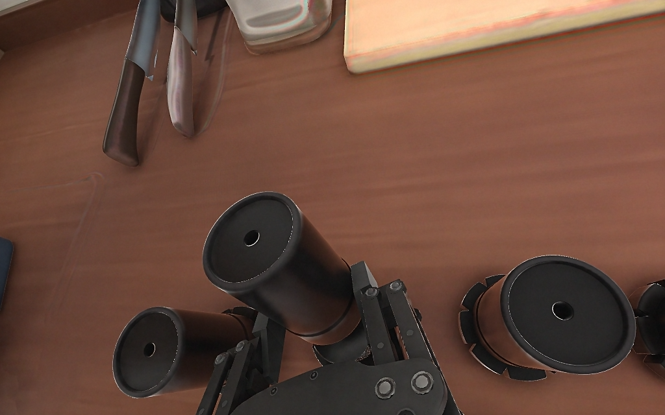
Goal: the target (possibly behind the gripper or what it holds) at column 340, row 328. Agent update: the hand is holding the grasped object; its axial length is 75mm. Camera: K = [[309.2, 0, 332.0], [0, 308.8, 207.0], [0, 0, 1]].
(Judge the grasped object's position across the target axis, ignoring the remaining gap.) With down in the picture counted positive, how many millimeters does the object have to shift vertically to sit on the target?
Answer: 10.6 mm

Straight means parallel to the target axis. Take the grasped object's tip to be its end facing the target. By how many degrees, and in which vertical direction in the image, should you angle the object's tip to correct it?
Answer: 9° up

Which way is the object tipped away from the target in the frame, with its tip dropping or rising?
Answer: dropping

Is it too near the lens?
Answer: No

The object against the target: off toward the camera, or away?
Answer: away

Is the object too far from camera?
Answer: Yes

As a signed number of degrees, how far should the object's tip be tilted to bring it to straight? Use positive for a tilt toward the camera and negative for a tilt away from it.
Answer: -8°

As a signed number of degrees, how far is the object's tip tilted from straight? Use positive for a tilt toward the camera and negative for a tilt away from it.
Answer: +8°
